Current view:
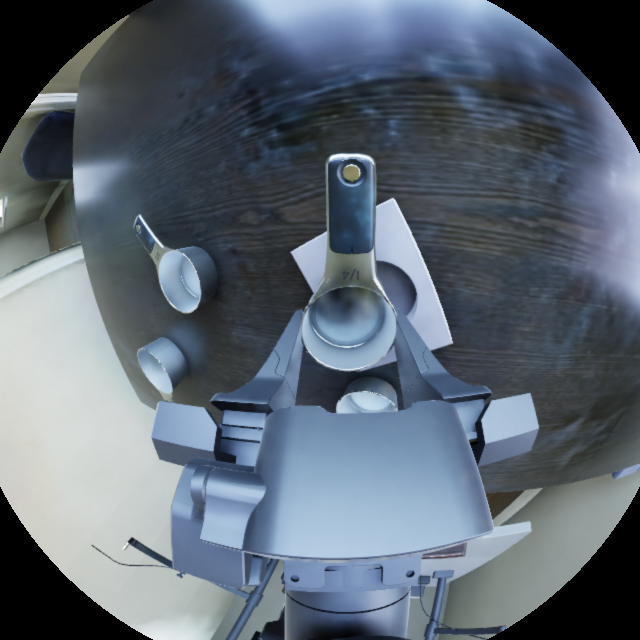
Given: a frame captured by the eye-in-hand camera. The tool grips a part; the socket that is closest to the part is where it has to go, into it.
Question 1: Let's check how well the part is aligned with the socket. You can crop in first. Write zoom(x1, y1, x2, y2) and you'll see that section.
zoom(240, 180, 480, 420)
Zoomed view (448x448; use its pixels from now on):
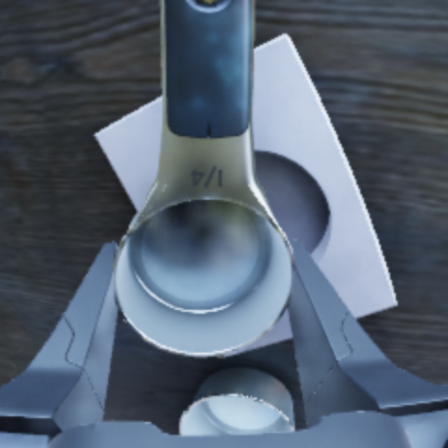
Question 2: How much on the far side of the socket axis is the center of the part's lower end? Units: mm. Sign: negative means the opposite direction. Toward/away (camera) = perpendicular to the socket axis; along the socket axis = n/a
+12.3
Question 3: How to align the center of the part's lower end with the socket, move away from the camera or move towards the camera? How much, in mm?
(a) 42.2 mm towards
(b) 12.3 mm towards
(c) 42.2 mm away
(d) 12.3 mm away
b
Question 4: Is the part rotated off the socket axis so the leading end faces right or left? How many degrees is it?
Left, 16°
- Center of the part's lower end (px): (200, 249)
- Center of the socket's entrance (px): (256, 224)
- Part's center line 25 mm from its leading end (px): (204, 283)
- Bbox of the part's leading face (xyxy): [126, 179, 271, 311]
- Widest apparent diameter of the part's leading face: 146 px
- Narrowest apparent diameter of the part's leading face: 131 px
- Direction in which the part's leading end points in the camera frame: [0.04, -0.45, 0.89]
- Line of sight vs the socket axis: 22°
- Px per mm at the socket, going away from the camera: 2.4
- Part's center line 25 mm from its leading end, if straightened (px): (182, 281)
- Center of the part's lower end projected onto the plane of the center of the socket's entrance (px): (207, 235)
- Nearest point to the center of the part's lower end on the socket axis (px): (251, 238)
